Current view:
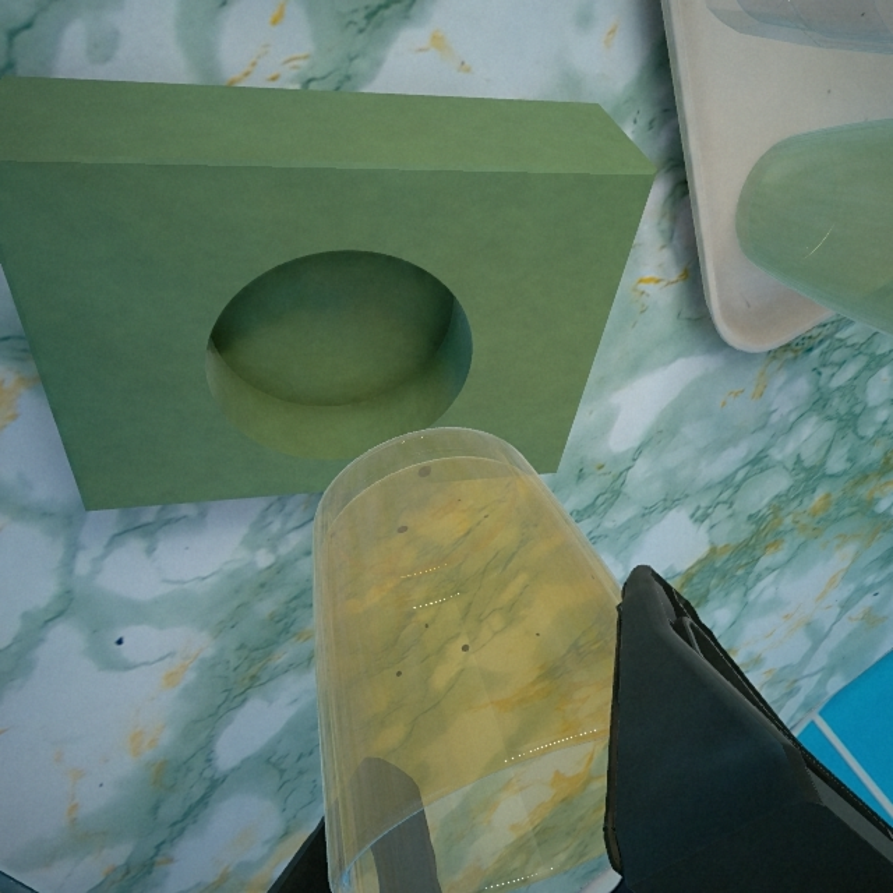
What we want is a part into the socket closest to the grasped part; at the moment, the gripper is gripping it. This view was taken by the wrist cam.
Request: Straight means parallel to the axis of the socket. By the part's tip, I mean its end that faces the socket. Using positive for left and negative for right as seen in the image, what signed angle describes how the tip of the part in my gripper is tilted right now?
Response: 4.5°
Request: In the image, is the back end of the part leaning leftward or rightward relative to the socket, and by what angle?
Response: Rightward, 4.5°
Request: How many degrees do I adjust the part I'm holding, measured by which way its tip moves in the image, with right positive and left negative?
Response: 4.5°
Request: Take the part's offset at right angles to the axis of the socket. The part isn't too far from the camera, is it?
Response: Yes, it is.
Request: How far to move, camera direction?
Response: 25.0 mm toward the camera.
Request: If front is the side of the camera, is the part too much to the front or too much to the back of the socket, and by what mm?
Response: Too much to the back, 25.0 mm.
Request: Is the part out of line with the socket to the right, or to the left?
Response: right
